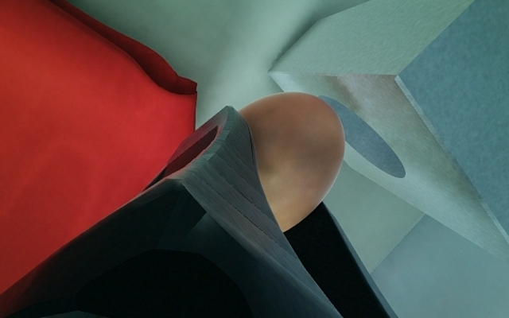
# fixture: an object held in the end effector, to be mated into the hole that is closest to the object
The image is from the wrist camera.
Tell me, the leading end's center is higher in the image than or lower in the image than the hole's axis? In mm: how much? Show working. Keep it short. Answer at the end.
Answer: Leading end at (330, 107), hole at (358, 137)
Gap along the axis ≈ 4.4 mm
Pushed straight in, it lands at (340, 98)
Its miss has a component of 40.0 px up in the image
Scale that way ≈ 2.8 px/mm
Offset = 40.0 / 2.8 = 14.3 mm
Final answer: 14.3 mm higher

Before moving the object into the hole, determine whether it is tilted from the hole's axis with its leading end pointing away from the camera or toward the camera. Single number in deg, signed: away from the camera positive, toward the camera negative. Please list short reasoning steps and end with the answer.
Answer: If it were straight, the object would be seen about 77° from end-on
It's seen about 77° from end-on
Its rear end leans 77 - 77 = 0°
Final answer: 0

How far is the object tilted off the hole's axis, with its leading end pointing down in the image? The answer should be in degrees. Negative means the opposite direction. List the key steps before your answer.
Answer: Leading end at (330, 107)
30 mm back along its center line: (263, 170)
If it were straight, that would be at (265, 171)
The difference has a component of 2.2 px up in the image
At about 2.99 px/mm, that's 2.2 / 2.99 = 0.7 mm
Its rear end leans asin(0.7 / 30) = 1° that way, so its leading end points down in the image
Final answer: 1

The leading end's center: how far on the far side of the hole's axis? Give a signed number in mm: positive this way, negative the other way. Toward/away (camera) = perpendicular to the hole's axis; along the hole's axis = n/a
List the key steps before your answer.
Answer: Leading end at (330, 107), hole at (358, 137)
Gap along the axis ≈ 4.4 mm
Pushed straight in, it lands at (340, 98)
Its miss has a component of 16.1 px toward the camera
Scale that way ≈ 0.71 px/mm
Offset = 16.1 / 0.71 = 22.7 mm
Final answer: -22.7
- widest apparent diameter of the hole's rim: 118 px
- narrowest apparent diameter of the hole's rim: 28 px
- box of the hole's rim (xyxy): [316, 95, 405, 177]
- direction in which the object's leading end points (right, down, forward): [0.73, -0.68, -0.07]
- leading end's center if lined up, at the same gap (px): (349, 145)
